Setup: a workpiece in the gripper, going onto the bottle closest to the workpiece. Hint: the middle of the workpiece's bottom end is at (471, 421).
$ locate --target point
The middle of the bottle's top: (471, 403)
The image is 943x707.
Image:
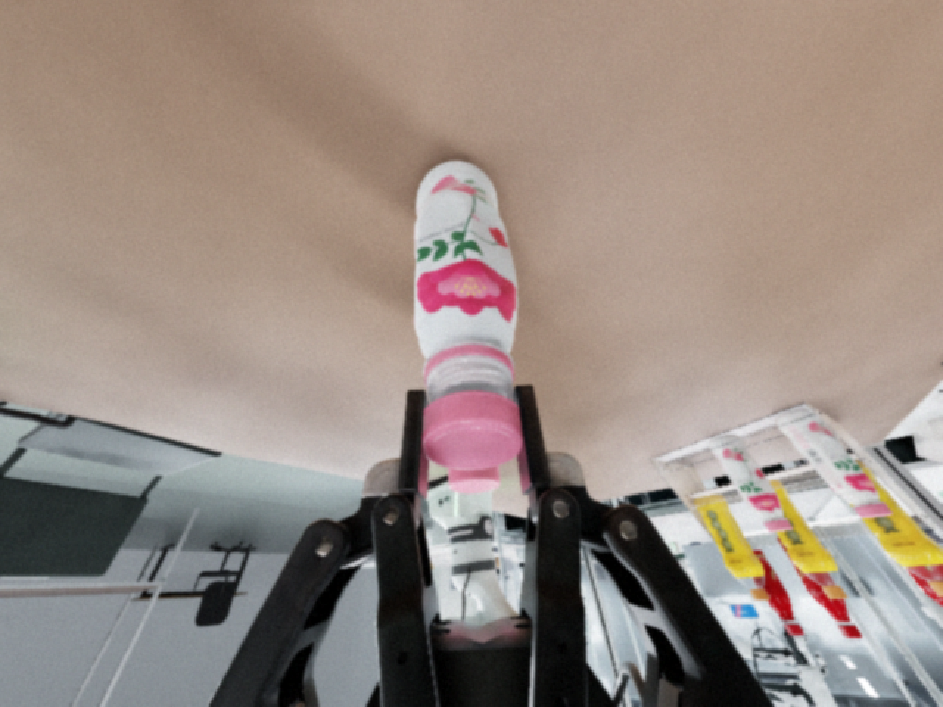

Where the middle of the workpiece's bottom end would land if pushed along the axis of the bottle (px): (470, 402)
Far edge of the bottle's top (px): (472, 421)
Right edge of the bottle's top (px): (511, 400)
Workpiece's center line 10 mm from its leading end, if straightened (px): (473, 445)
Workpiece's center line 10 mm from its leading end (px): (472, 444)

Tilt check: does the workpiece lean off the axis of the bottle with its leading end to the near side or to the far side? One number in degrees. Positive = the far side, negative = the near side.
6

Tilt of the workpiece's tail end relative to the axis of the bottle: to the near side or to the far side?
Near side
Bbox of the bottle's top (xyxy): [430, 379, 511, 421]
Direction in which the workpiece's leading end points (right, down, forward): [-0.04, -0.70, 0.71]
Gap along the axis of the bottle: 8.9 mm
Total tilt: 6 degrees
